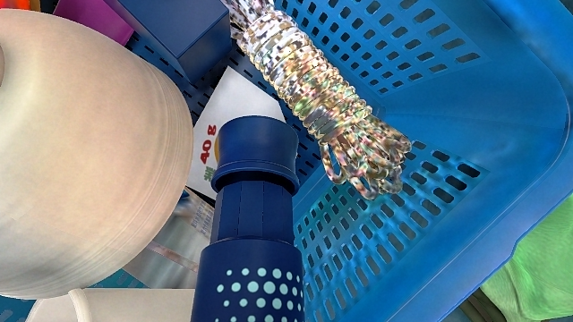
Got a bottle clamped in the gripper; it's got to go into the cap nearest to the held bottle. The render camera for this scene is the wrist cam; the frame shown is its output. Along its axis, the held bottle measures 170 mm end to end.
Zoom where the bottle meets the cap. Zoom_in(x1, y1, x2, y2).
zoom_in(160, 112, 370, 322)
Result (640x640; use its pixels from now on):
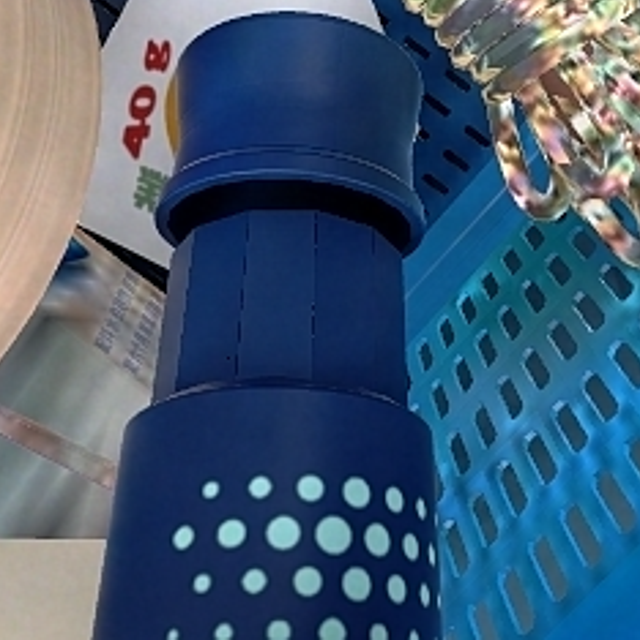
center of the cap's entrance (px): [291, 232]
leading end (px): [289, 268]
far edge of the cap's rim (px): [288, 275]
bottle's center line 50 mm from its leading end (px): [274, 569]
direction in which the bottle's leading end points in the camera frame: [-0.02, -0.81, 0.58]
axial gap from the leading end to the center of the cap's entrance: 4.7 mm
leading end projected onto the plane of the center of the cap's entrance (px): [290, 244]
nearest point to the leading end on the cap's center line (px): [289, 257]
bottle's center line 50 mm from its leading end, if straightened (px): [269, 574]
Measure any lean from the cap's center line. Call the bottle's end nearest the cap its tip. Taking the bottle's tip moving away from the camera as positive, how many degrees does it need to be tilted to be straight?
-7.0°
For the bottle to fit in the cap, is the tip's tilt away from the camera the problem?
Yes
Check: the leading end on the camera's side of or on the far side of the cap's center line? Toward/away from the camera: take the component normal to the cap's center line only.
far side
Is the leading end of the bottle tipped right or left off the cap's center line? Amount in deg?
left, 0.7°
